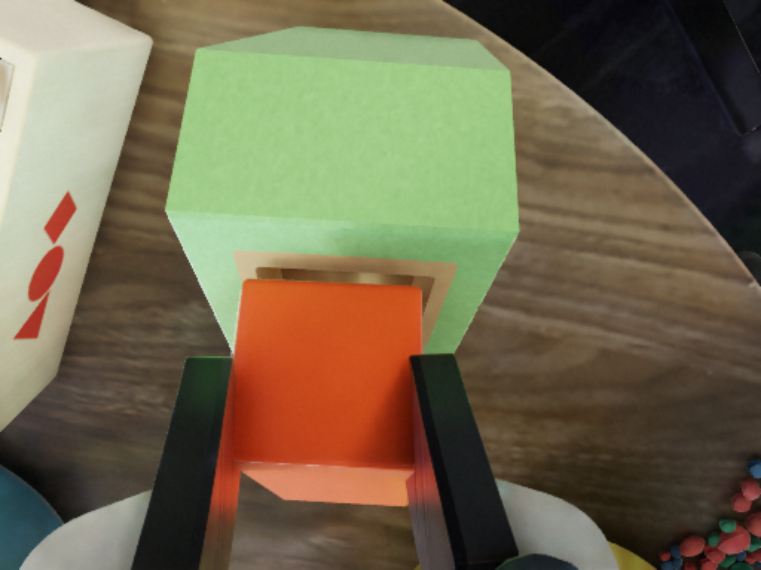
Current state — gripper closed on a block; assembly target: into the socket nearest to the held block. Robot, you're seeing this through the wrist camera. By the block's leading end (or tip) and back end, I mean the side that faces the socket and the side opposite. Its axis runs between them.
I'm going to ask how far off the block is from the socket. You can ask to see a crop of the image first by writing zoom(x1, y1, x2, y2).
zoom(180, 190, 520, 530)
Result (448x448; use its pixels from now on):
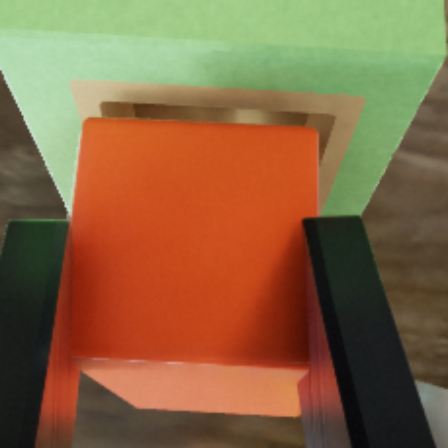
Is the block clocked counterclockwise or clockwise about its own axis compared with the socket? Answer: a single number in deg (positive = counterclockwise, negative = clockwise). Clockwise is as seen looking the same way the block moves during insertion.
+4
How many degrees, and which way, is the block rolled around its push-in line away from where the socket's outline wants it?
4° counterclockwise.
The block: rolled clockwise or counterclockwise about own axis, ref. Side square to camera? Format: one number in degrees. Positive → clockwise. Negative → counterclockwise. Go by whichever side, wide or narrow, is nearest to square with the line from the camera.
-5
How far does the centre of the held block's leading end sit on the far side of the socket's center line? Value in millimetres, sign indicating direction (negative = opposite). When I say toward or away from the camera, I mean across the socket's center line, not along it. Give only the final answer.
-3.6
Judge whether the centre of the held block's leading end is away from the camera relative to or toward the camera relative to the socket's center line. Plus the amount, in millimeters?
Toward, 3.6 mm
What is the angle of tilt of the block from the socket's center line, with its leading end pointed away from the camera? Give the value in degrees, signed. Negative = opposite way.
0
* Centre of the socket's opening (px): (215, 187)
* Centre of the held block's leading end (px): (215, 197)
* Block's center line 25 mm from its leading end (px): (201, 363)
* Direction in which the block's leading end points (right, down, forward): [0.05, -0.92, 0.40]
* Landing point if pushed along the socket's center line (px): (216, 179)
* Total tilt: 1 degree
